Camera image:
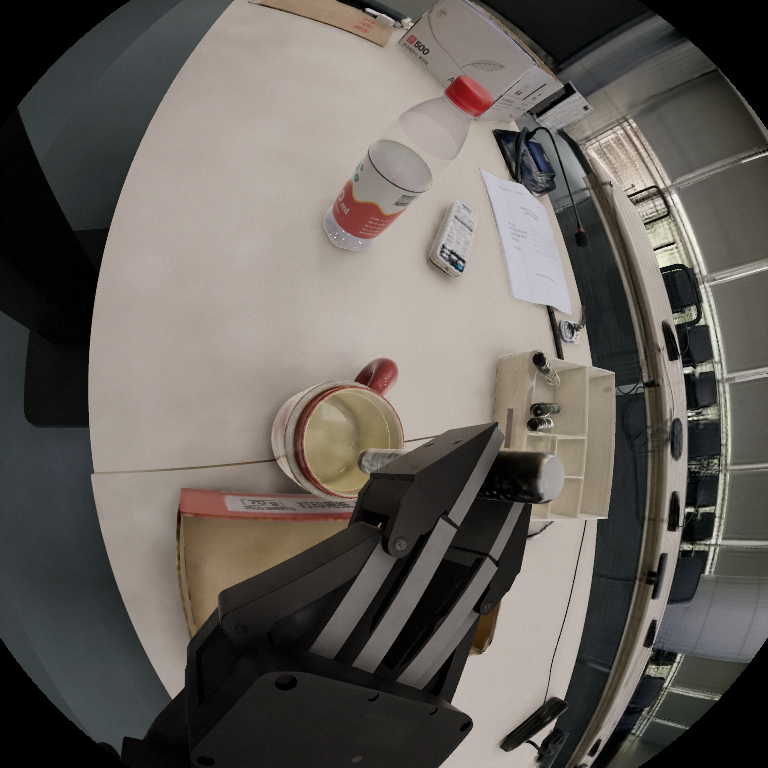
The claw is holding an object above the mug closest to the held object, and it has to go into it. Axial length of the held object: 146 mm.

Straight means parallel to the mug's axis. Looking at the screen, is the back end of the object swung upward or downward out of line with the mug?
upward
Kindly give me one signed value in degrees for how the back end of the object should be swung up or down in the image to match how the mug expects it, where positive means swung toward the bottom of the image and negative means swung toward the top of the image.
+1.7°
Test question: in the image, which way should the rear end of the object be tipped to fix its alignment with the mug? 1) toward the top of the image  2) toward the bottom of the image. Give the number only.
2
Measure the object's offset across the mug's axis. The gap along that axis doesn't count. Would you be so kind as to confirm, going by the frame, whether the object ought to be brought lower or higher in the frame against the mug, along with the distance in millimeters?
Higher, 11.2 mm
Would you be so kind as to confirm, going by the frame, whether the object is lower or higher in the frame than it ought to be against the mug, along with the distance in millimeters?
Lower, 11.2 mm
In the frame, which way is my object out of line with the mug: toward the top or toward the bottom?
bottom
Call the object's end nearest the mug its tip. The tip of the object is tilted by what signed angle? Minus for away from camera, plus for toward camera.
-3.1°
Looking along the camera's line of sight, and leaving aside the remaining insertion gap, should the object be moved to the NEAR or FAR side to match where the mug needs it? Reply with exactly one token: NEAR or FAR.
NEAR
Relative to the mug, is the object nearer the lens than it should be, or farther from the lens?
Farther
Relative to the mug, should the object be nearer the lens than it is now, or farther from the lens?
Nearer
